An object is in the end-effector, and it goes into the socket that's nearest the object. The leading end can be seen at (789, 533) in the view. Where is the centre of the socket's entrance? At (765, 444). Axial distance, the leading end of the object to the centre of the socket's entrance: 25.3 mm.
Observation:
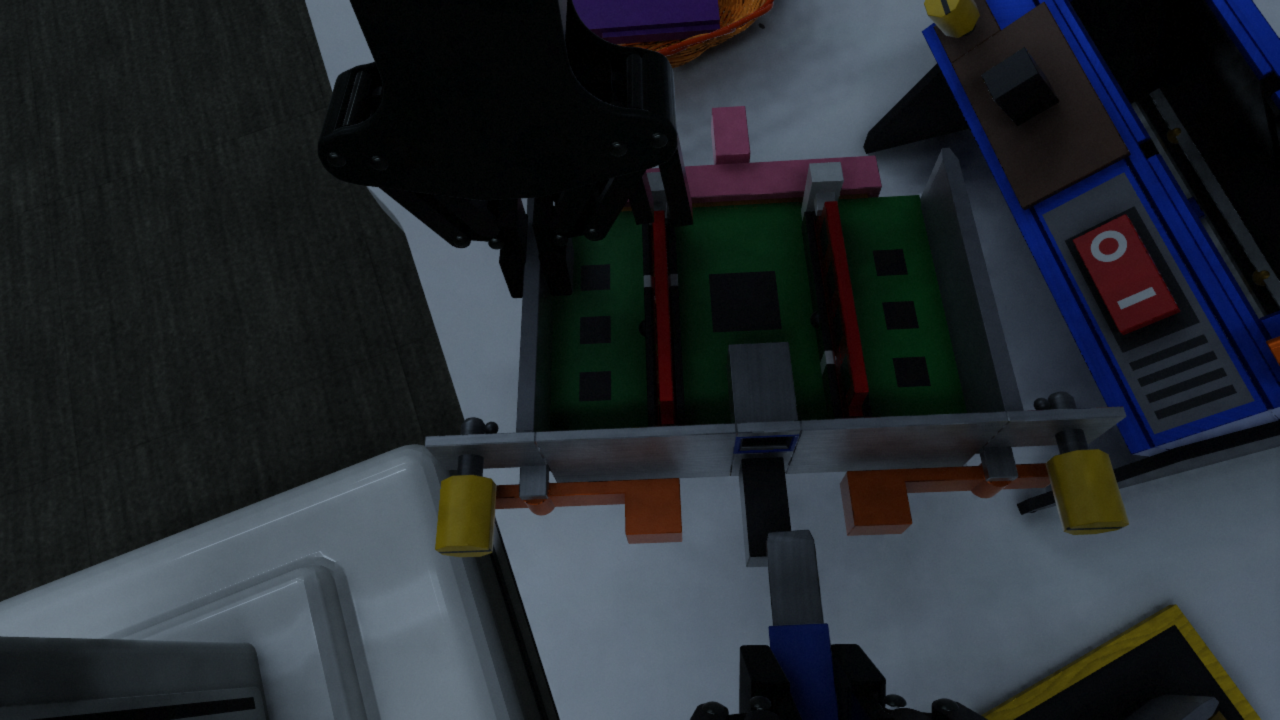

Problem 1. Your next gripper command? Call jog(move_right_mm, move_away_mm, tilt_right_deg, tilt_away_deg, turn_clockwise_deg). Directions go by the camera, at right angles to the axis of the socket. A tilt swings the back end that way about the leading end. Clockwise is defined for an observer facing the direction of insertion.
jog(-3.9, 1.9, 0, 1, 10)
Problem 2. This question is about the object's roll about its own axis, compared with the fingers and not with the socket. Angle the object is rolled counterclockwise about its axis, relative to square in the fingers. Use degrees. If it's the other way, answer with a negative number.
15.4
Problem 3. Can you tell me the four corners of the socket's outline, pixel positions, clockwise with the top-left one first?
(743, 439), (792, 437), (787, 449), (740, 451)
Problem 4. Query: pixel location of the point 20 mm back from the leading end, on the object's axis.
(797, 614)
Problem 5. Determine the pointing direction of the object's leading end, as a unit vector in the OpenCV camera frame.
[-0.01, -0.90, 0.45]
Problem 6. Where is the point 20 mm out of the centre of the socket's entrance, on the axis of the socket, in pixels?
(772, 516)
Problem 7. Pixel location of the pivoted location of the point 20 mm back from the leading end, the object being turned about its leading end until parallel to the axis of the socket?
(798, 614)
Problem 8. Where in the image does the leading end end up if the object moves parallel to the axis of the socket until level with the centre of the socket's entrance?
(780, 441)
